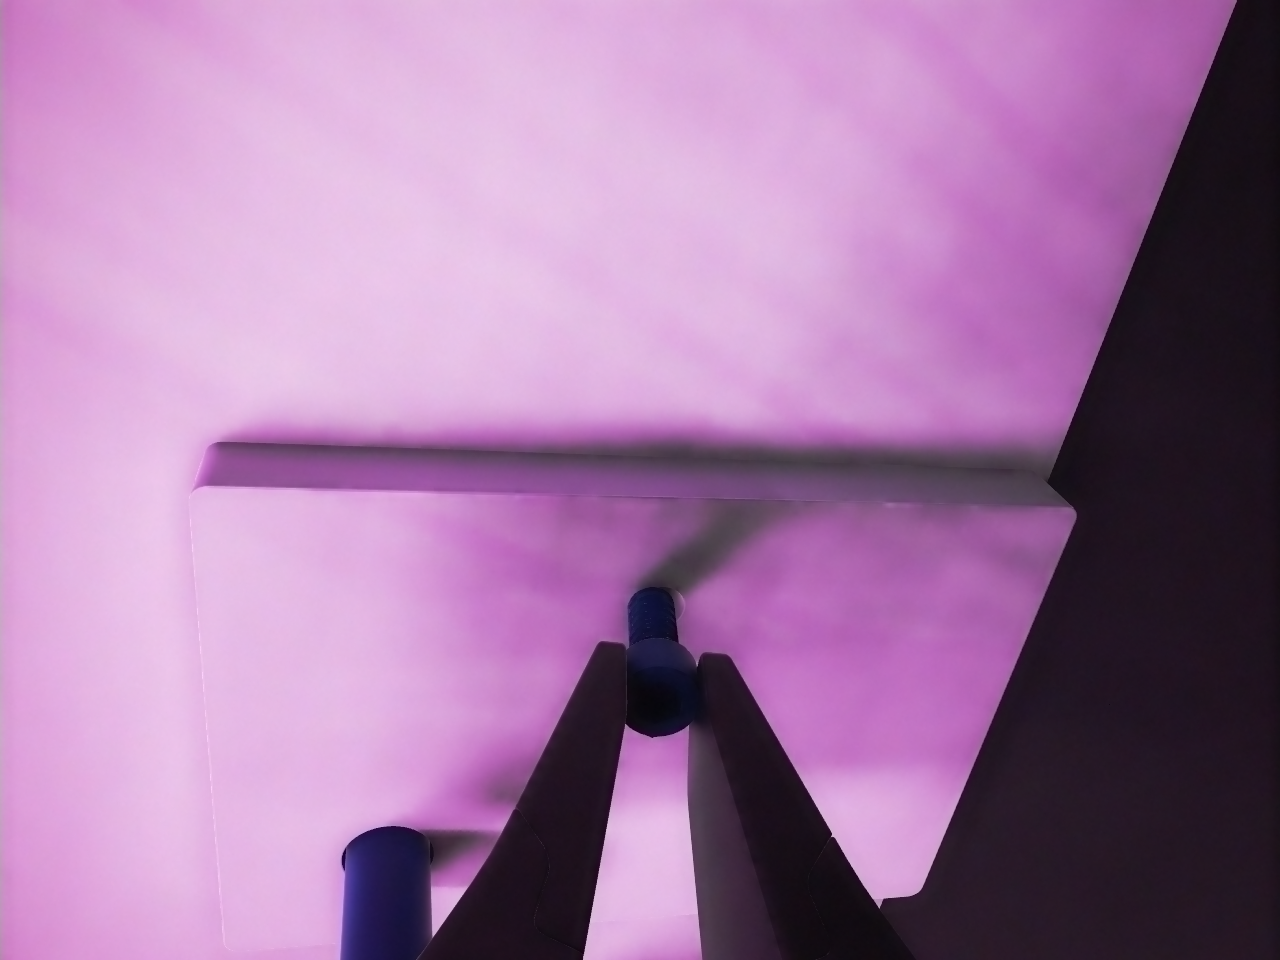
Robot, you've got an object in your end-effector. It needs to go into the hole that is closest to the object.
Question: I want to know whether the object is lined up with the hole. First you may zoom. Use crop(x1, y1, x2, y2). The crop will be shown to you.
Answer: crop(570, 530, 790, 750)
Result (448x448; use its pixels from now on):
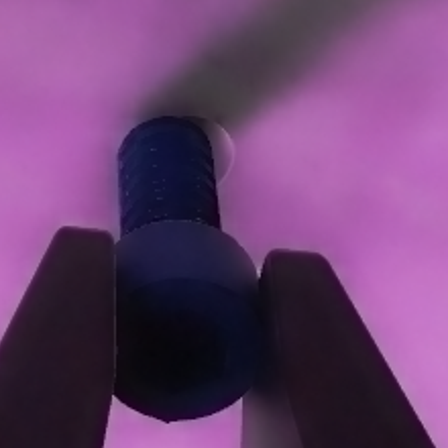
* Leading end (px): (164, 154)
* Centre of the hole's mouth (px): (181, 160)
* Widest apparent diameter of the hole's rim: 103 px
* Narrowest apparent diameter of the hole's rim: 80 px
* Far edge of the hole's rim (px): (194, 197)
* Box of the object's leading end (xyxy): [117, 112, 212, 196]
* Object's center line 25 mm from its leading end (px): (178, 328)
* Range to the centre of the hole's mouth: 17.6 cm
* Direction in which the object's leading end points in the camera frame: [-0.03, -0.38, 0.92]
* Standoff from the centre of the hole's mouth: 2.5 mm
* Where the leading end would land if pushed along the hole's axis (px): (158, 136)
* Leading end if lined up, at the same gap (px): (188, 178)
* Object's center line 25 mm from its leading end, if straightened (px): (236, 362)
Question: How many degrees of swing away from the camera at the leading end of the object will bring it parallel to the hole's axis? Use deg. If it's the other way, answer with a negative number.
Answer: -10.5
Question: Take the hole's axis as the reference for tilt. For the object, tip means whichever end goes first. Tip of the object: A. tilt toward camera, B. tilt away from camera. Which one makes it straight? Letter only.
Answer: A
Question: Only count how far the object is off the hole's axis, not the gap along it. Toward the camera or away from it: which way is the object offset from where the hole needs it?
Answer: Toward
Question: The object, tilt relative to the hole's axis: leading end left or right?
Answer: Right
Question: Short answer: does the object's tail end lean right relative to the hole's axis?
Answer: No
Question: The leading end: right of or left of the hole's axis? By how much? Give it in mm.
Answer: Left, 1.2 mm
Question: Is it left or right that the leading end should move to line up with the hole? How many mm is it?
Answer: Right, 1.2 mm
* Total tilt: 12.7°
